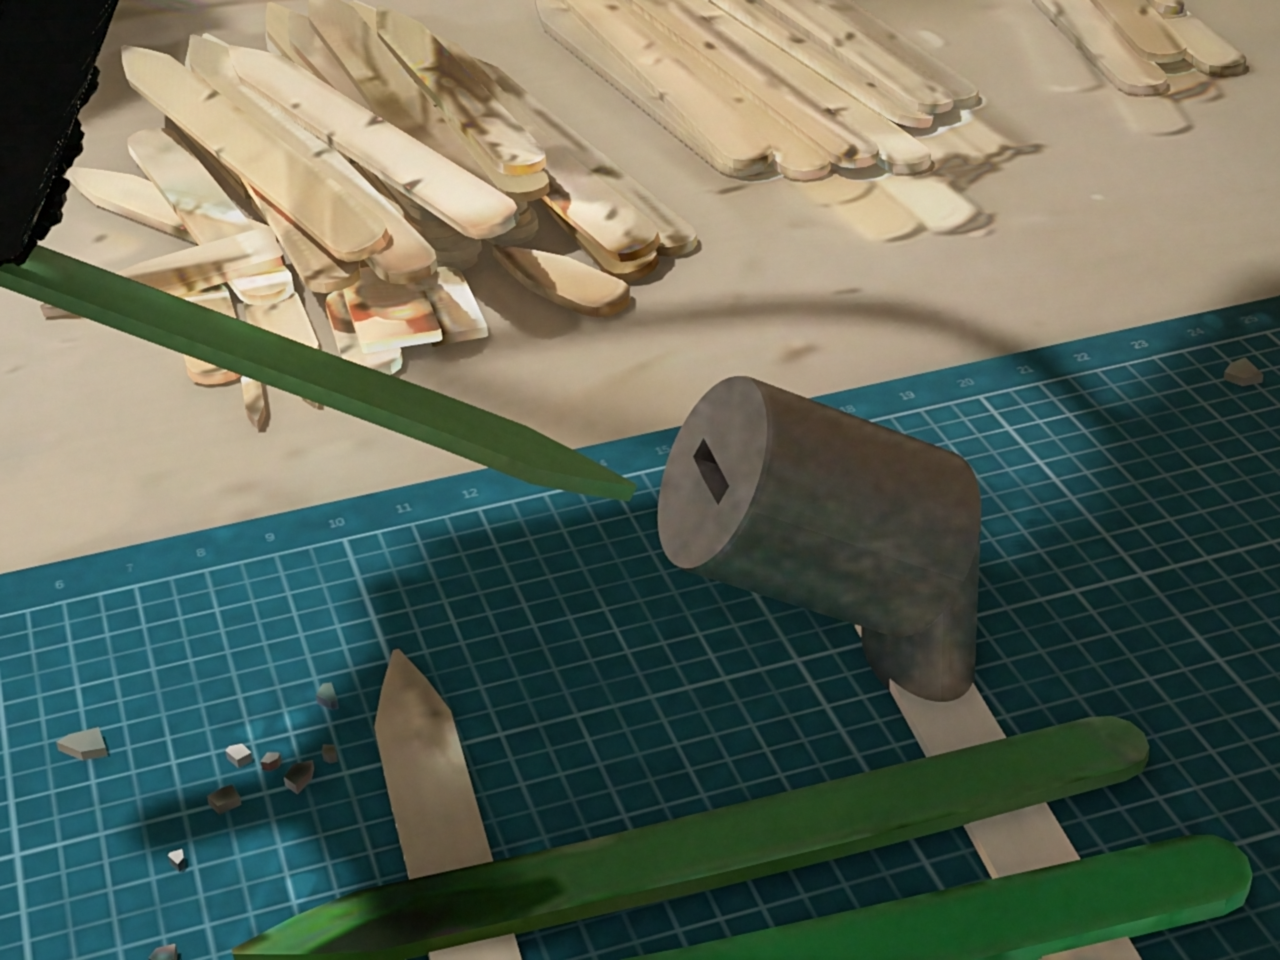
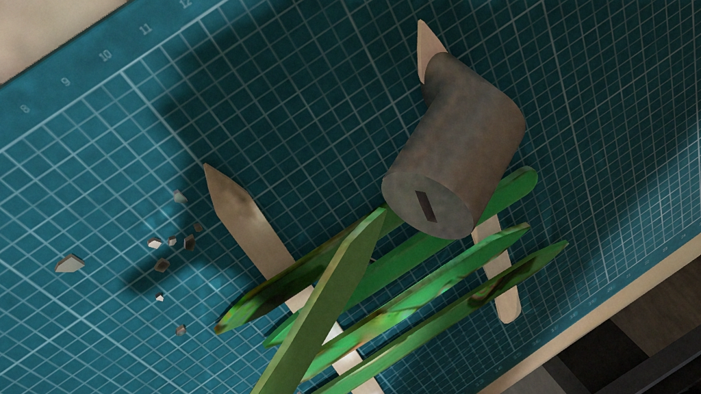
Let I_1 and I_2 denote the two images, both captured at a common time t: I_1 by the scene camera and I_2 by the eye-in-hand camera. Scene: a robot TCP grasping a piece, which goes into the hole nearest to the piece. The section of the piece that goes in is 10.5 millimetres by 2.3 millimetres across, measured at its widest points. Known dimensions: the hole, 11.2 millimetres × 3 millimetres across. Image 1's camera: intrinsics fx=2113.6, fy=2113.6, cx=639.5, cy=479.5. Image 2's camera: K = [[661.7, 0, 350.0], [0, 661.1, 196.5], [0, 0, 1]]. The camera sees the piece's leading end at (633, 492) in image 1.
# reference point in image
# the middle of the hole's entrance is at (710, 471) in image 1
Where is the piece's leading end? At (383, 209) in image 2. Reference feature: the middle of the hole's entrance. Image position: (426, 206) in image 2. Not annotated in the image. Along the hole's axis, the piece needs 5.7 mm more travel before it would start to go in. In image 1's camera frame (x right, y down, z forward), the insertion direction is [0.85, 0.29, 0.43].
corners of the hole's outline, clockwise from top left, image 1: (703, 437), (729, 486), (717, 506), (692, 457)
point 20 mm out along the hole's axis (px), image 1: (563, 421)
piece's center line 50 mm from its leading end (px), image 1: (245, 350)
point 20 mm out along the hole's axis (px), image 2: (385, 275)
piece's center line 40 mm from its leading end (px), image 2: (292, 354)
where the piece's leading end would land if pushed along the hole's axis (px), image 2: (394, 191)
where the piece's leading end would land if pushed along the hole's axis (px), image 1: (673, 505)
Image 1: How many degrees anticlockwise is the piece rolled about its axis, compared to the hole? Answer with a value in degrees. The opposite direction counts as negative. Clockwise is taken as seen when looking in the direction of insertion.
0
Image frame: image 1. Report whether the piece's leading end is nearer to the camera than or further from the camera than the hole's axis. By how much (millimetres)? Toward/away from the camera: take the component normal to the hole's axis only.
further, 6.4 mm
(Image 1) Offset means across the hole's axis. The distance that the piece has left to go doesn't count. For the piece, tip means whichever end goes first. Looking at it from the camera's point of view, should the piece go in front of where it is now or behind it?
front
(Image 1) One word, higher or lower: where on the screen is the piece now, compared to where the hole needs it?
lower
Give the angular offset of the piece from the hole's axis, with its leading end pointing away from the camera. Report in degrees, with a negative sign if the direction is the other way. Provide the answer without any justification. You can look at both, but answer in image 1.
-1
